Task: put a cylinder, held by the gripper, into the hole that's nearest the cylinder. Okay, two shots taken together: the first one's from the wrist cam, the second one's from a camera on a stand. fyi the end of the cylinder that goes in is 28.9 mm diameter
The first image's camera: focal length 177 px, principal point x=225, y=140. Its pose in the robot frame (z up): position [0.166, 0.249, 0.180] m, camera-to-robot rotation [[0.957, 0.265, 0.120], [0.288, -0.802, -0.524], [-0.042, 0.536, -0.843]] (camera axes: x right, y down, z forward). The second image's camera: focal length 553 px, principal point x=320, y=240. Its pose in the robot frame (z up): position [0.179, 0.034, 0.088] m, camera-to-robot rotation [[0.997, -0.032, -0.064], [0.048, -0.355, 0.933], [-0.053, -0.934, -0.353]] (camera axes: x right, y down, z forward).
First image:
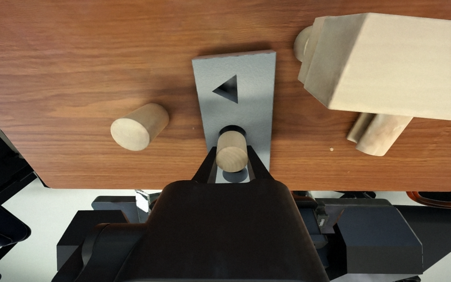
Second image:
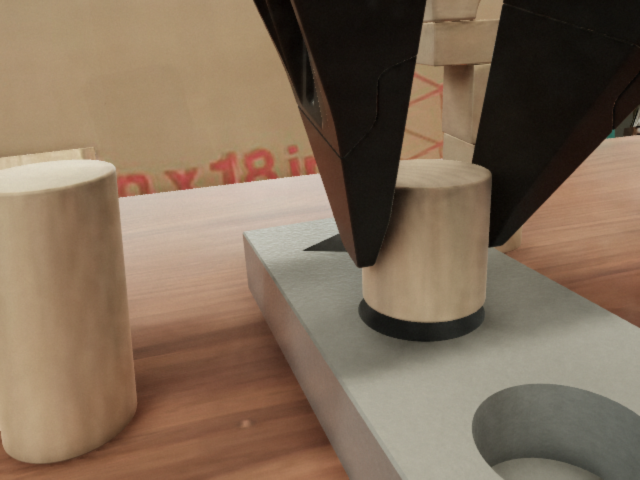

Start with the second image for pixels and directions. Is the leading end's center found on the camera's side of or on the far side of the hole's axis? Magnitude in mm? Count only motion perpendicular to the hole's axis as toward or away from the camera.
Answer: 2.5 mm to the camera's side
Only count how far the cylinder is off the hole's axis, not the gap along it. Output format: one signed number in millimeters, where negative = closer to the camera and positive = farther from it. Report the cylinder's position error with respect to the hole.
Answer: -2.5
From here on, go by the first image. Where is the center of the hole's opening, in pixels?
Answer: x=232, y=138
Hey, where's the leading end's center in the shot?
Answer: x=231, y=142
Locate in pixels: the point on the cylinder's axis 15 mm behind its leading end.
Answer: x=231, y=151
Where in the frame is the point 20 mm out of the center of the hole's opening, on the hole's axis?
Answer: x=232, y=149
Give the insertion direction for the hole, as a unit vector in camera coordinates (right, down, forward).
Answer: [0.04, -0.54, 0.84]
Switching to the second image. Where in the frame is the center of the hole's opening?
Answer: x=420, y=308
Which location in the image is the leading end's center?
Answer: x=422, y=294
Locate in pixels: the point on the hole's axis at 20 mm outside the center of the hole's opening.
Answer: x=421, y=232
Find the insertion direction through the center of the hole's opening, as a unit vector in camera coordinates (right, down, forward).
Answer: [0.05, 0.93, 0.35]
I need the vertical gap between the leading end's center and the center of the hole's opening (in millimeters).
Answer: 5.1
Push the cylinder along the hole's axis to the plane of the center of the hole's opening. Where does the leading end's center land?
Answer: x=422, y=313
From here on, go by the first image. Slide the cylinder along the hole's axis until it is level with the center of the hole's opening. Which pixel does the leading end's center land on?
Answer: x=231, y=140
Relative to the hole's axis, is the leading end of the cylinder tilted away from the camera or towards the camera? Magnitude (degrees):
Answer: 1 degree away
